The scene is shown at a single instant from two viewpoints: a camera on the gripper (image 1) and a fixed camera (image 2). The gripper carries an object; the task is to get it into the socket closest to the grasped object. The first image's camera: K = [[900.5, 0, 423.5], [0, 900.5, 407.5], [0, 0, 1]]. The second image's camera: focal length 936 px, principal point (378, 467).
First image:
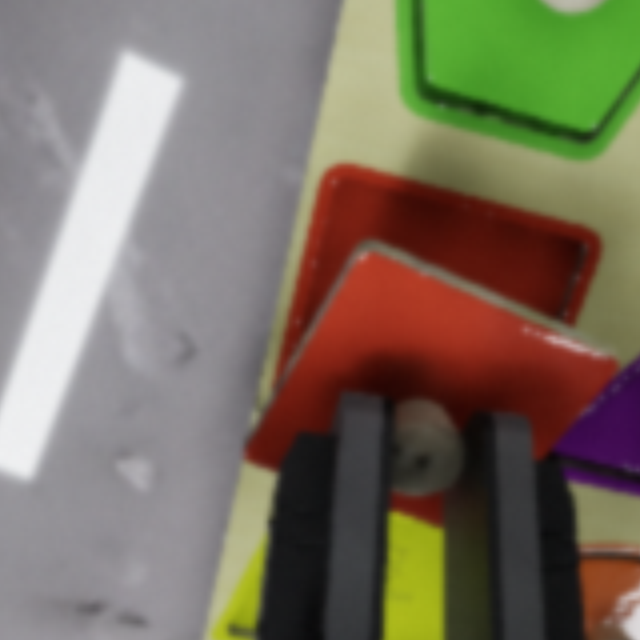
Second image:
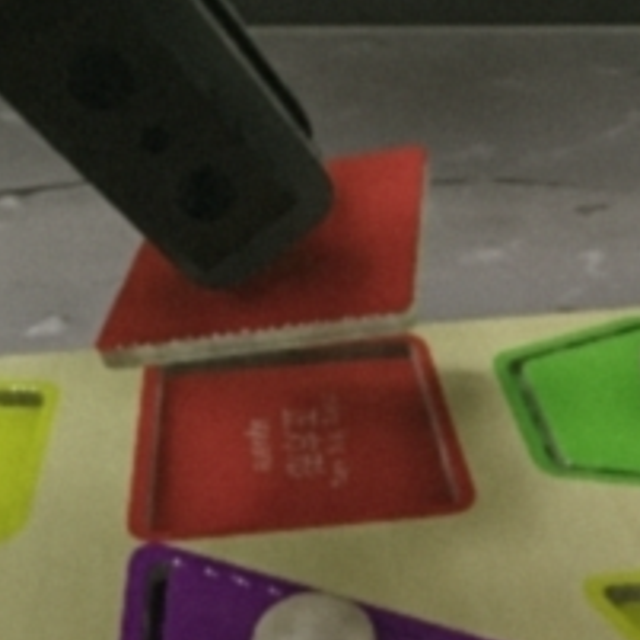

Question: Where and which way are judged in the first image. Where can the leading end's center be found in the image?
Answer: (424, 398)
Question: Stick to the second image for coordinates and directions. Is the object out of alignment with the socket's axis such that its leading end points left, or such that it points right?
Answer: Right
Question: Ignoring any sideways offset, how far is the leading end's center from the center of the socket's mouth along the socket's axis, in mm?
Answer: 26.4 mm
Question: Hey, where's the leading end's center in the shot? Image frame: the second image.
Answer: (278, 260)
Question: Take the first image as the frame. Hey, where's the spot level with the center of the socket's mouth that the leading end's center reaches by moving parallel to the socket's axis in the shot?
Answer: (416, 329)
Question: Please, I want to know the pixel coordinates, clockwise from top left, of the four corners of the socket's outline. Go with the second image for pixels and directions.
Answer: (158, 357), (413, 338), (463, 503), (142, 533)
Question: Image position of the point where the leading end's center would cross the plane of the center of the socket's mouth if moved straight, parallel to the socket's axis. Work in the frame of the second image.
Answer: (291, 414)
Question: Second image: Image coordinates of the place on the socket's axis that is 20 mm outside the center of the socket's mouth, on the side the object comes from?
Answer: (286, 309)
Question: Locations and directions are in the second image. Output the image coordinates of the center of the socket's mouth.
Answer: (295, 422)
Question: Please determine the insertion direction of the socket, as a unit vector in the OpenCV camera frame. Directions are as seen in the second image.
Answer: [0.01, 0.78, 0.63]
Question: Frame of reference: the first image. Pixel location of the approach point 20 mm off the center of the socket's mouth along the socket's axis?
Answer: (438, 379)
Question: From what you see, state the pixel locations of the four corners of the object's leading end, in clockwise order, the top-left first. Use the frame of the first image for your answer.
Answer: (362, 232), (620, 348), (471, 524), (240, 445)
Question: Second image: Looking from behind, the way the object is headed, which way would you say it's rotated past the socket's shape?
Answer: Clockwise.
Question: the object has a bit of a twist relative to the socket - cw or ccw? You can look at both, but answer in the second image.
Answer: cw
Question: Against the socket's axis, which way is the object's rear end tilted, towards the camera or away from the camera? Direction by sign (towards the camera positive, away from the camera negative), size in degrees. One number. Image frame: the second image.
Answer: 4
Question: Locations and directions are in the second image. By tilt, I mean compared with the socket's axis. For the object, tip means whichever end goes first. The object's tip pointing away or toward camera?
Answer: away
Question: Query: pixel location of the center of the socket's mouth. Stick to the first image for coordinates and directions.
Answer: (430, 329)
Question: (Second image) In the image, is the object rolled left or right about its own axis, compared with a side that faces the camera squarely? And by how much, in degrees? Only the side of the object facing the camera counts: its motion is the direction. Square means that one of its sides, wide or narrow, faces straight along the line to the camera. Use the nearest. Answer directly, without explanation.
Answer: 19° left
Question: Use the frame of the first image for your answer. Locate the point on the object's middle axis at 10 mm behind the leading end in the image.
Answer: (429, 444)
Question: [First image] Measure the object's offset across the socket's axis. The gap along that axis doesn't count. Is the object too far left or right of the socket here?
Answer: left
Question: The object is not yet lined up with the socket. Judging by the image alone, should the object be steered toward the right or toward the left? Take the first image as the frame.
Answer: Toward the right
